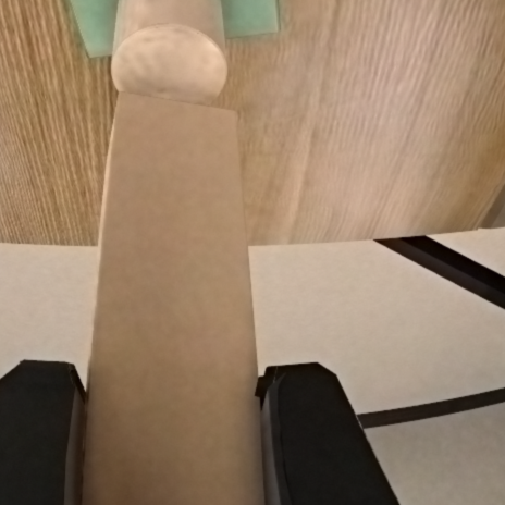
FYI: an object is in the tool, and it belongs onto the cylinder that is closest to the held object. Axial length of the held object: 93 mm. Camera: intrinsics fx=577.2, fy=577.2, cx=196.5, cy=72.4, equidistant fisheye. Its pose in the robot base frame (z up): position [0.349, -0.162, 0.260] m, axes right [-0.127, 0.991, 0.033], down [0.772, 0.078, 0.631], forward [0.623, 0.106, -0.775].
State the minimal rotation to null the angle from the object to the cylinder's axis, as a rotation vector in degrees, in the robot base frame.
[0, 4, 0]
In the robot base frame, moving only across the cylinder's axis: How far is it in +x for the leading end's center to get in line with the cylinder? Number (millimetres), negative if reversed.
-6.6
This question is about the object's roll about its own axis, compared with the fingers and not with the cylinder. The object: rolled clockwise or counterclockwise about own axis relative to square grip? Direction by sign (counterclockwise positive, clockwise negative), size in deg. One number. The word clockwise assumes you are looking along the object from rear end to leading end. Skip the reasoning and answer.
-13
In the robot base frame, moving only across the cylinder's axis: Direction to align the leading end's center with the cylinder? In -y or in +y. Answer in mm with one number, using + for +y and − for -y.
-0.8
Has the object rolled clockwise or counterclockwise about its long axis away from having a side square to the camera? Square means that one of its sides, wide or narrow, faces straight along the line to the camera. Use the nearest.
Clockwise
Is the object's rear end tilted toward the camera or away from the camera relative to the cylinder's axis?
Toward
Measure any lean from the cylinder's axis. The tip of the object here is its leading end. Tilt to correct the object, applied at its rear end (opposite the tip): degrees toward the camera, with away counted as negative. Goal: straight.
-4°
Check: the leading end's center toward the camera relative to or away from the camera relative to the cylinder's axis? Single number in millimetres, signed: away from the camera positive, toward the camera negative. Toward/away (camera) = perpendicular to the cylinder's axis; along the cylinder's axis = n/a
6.6
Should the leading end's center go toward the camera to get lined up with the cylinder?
Yes
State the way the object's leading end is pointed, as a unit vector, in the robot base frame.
[0.07, 0.00, -1.00]
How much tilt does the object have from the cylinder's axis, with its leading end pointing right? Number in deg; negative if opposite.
0
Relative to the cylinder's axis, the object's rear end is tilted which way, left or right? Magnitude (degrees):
0°
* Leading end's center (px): x=170, y=130
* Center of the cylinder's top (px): x=169, y=74
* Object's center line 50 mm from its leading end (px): x=171, y=312
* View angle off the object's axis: 41°
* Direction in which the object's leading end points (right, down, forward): [-0.04, -0.57, 0.82]
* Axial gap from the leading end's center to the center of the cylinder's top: 12.8 mm
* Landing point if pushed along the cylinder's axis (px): x=170, y=94
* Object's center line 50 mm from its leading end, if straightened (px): x=170, y=322
